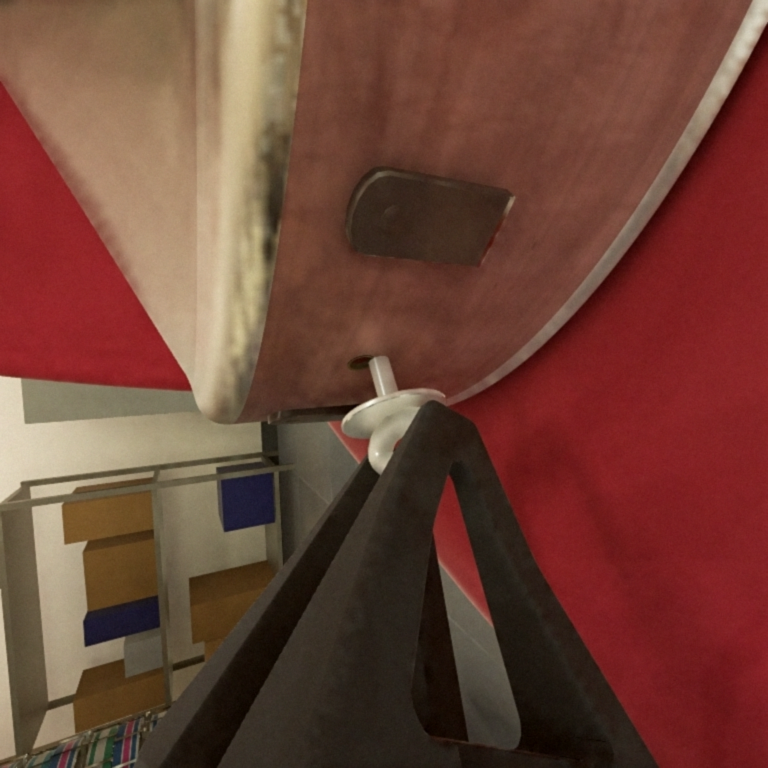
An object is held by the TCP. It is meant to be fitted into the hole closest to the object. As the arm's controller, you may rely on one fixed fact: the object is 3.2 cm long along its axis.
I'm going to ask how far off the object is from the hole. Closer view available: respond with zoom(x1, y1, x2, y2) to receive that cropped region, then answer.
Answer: zoom(320, 310, 460, 450)
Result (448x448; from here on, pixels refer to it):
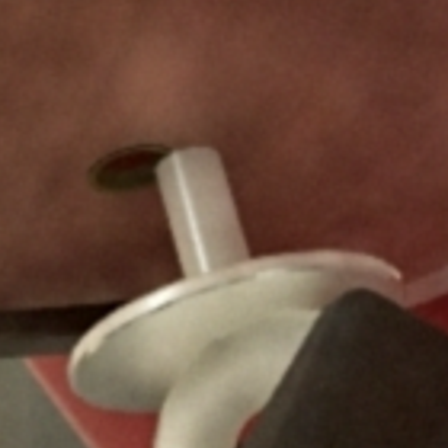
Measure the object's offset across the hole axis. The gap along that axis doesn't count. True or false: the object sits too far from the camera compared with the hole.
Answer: False
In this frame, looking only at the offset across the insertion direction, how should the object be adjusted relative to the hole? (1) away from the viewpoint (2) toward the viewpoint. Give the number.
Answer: 1
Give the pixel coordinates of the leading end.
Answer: (187, 164)
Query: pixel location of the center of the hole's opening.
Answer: (133, 171)
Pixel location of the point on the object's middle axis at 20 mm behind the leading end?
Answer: (251, 385)
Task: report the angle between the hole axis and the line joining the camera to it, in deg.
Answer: 63 deg
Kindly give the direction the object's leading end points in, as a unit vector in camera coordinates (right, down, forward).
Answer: [-0.25, -0.88, 0.40]
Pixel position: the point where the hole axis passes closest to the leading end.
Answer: (137, 187)
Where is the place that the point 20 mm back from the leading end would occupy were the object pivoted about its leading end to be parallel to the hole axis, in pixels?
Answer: (250, 387)
